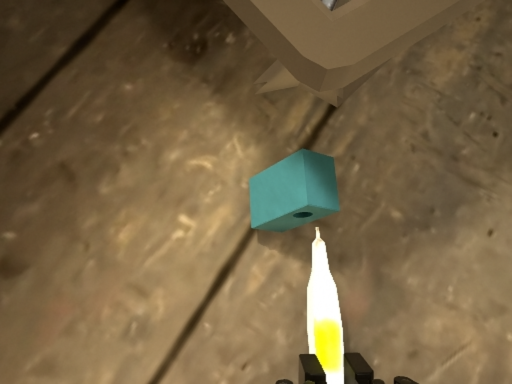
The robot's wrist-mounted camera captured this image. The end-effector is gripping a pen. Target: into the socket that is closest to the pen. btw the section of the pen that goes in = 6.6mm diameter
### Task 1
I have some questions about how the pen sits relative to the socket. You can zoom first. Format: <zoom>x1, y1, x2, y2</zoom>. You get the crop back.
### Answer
<zoom>270, 180, 370, 280</zoom>
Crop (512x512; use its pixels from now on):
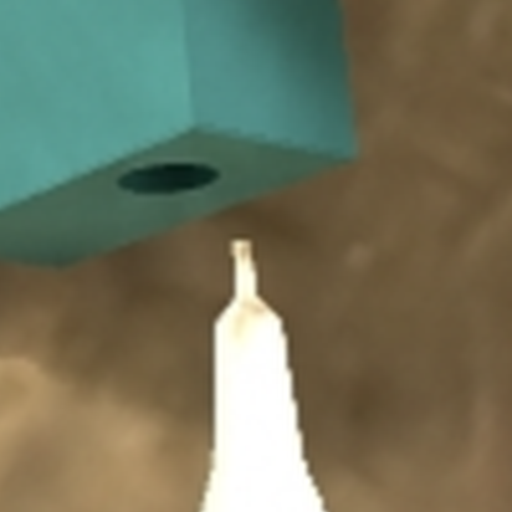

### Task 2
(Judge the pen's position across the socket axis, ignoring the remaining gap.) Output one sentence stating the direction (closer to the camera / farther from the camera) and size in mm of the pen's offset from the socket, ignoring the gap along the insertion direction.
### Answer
The pen is 4.2 mm farther from the camera.

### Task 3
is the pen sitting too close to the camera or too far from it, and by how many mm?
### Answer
too far from the camera, 4.2 mm

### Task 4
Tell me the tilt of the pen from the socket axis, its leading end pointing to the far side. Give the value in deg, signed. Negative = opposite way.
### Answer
0

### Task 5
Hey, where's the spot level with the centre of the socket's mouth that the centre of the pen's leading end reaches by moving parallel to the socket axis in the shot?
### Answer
(236,185)

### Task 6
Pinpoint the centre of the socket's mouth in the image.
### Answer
(167,178)

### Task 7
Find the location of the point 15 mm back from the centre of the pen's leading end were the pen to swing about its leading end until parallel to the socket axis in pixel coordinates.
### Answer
(257,399)

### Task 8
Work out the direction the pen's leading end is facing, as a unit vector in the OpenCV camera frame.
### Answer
[-0.03, -0.94, 0.33]

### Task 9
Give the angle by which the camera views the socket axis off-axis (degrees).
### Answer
74

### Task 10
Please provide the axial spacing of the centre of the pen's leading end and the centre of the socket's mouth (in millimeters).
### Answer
5.6

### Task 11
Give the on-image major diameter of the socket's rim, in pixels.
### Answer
103

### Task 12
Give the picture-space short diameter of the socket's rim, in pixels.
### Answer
29

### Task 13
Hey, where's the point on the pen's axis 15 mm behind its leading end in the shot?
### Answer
(253,399)
